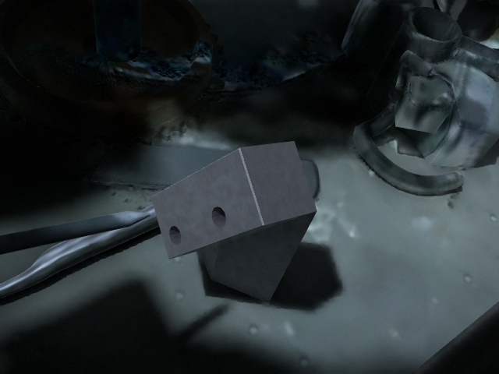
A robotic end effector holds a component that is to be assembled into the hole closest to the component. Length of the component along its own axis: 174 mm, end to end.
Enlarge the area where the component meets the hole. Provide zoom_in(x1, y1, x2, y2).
zoom_in(40, 110, 260, 330)
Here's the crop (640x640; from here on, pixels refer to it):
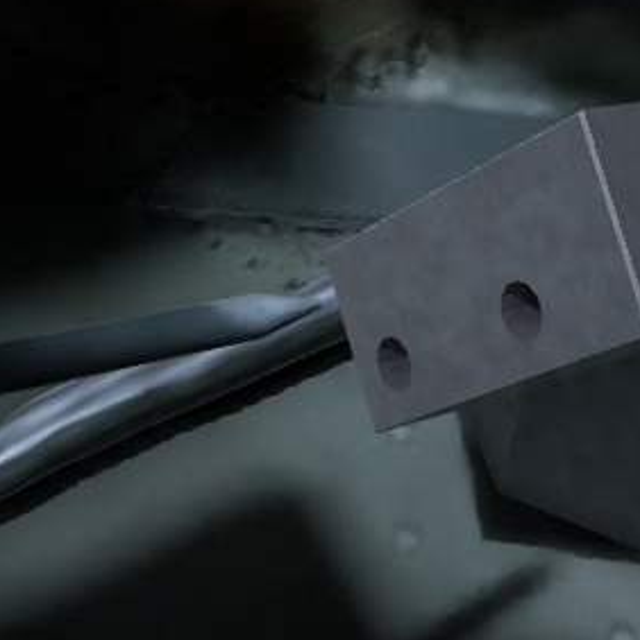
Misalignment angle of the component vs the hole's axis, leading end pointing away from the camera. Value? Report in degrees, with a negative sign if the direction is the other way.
0
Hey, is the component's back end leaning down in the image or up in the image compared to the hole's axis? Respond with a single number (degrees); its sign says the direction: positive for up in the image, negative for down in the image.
0
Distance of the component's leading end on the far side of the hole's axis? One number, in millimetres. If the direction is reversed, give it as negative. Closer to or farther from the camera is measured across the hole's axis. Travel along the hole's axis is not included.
1.7
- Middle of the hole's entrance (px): [521, 312]
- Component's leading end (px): [318, 303]
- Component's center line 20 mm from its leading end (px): [156, 337]
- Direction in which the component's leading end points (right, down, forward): [0.72, -0.14, 0.68]
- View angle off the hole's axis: 51°
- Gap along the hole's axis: 27.3 mm
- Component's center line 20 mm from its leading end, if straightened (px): [156, 337]
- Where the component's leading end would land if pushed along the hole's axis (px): [502, 265]
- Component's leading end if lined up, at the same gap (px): [338, 355]
